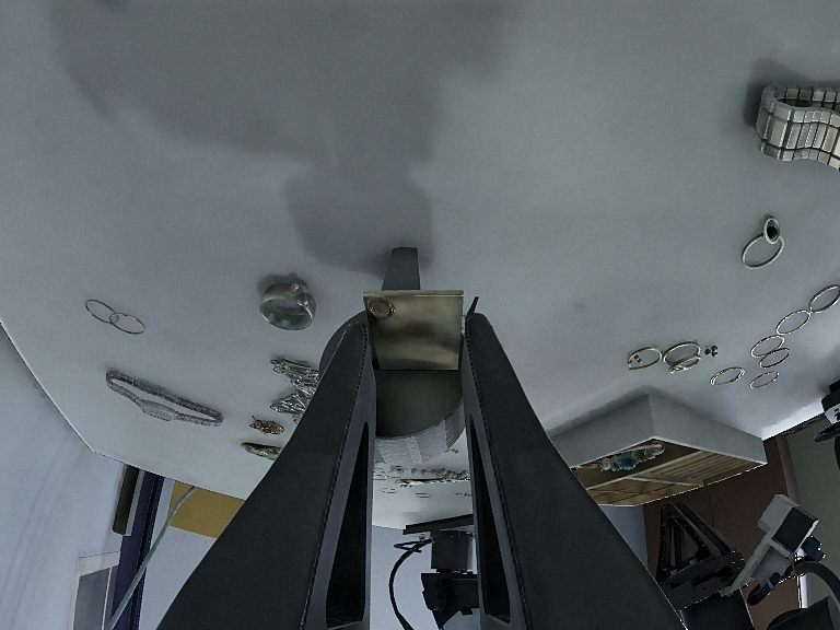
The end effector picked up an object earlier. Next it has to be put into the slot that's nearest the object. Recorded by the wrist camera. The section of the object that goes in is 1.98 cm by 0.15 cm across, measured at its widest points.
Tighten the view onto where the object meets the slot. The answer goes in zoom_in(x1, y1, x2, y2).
zoom_in(330, 190, 570, 430)
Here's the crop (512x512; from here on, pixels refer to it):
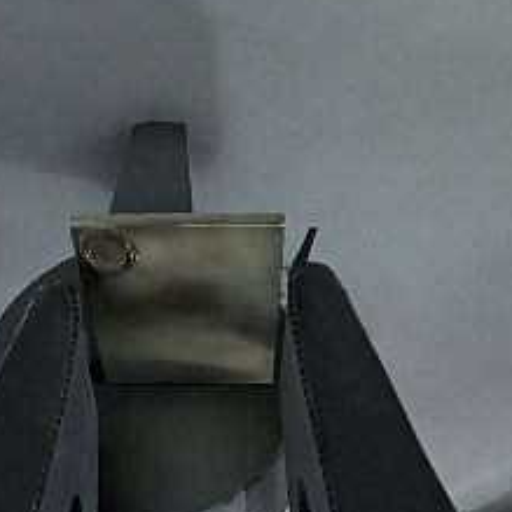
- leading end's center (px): [189, 380]
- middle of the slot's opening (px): [135, 371]
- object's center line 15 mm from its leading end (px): [176, 309]
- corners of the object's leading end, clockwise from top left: [109, 375], [272, 373], [272, 384], [108, 386]
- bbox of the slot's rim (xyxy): [42, 357, 229, 385]
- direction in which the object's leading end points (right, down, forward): [0.09, 0.57, 0.81]
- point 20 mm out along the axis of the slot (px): [108, 271]
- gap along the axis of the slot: 1.1 mm
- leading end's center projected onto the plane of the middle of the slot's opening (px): [190, 385]
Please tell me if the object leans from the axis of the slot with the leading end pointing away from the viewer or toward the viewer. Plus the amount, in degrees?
0.5° away
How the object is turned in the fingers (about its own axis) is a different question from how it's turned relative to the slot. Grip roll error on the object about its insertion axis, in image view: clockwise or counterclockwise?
clockwise
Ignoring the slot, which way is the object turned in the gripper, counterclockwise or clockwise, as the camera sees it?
It's turned clockwise in the gripper.
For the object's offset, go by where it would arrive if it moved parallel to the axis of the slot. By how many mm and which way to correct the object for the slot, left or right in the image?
5.8 mm left
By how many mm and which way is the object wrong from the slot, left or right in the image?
5.8 mm right
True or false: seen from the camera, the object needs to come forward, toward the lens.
False
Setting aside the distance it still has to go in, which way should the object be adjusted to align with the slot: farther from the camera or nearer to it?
Farther
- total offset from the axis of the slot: 6.7 mm
